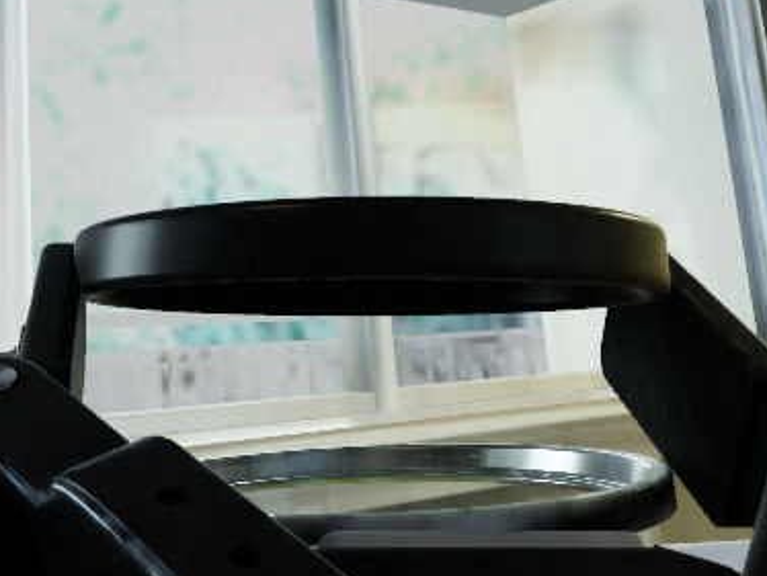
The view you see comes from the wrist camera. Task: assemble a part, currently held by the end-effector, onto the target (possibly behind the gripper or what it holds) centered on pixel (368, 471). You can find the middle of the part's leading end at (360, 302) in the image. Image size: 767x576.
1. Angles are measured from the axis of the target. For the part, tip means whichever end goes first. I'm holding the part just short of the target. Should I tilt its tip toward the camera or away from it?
Away from the camera.
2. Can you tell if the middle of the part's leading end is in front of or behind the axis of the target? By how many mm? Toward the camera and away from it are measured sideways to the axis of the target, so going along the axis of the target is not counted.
Can't tell exactly from this view: somewhere between 2.0 mm in front and 8.0 mm behind. I'd look again from closer, or from another side.
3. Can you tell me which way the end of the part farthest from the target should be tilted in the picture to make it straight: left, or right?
Left
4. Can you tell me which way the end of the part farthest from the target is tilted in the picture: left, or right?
Right
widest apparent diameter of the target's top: 587 px
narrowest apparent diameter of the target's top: 71 px
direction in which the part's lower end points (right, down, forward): [-0.01, 0.97, -0.24]
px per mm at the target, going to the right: 7.5
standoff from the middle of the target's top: 22.6 mm
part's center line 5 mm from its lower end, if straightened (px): (357, 266)
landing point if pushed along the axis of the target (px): (374, 468)
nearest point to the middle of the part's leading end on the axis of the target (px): (354, 301)
